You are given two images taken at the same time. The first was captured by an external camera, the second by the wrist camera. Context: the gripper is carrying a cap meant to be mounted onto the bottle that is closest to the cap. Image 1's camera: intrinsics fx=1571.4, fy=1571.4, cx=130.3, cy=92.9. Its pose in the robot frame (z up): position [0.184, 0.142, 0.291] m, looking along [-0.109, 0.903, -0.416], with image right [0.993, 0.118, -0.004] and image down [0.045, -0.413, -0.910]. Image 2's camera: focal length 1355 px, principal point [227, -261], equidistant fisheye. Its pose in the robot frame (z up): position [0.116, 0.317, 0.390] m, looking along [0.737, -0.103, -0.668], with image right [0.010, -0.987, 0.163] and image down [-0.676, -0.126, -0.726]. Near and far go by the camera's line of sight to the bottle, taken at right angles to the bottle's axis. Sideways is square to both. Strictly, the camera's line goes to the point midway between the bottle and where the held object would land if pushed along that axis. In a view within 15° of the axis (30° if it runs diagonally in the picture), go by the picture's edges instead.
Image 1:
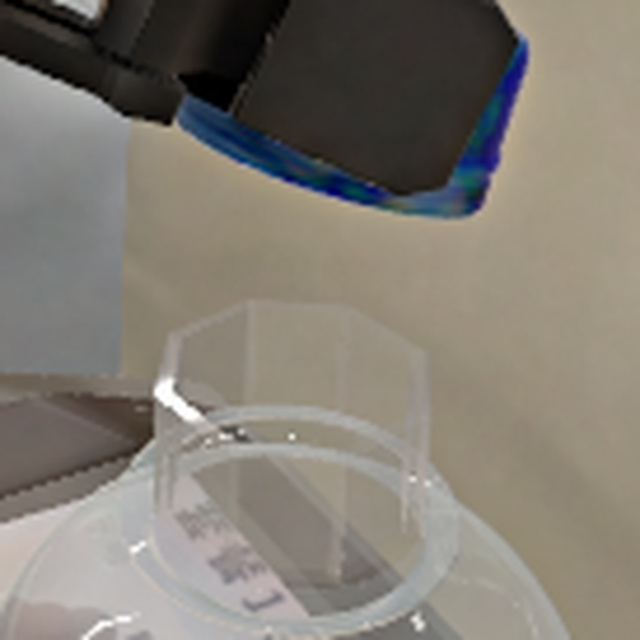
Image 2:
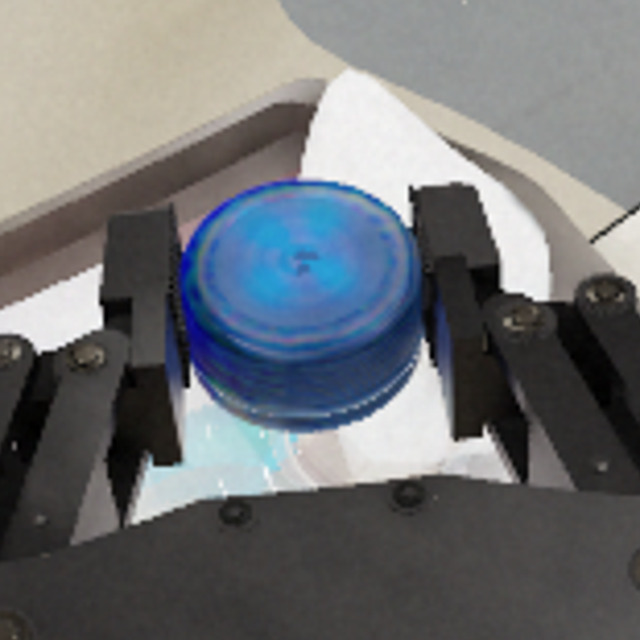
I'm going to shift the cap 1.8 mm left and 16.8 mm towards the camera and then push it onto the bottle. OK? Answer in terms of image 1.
No. Swing the cap's top 14° left and 14° towards the camera, pivoting on its lower end. Then make that move, and slide it straight on.

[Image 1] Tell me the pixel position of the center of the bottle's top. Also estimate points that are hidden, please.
[294, 373]

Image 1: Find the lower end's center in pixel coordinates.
[324, 157]

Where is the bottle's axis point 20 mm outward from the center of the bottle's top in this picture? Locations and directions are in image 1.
[303, 179]

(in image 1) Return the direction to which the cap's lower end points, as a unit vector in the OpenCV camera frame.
[-0.27, 0.94, 0.20]

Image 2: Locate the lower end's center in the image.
[305, 339]

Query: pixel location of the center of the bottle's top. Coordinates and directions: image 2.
[399, 391]

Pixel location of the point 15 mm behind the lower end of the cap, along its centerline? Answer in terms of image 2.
[300, 270]

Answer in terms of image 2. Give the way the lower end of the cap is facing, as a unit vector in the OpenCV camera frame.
[0.08, 0.88, 0.47]

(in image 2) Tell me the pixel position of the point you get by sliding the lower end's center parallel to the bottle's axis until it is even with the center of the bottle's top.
[284, 374]

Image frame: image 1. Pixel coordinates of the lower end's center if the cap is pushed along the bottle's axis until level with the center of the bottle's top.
[318, 279]
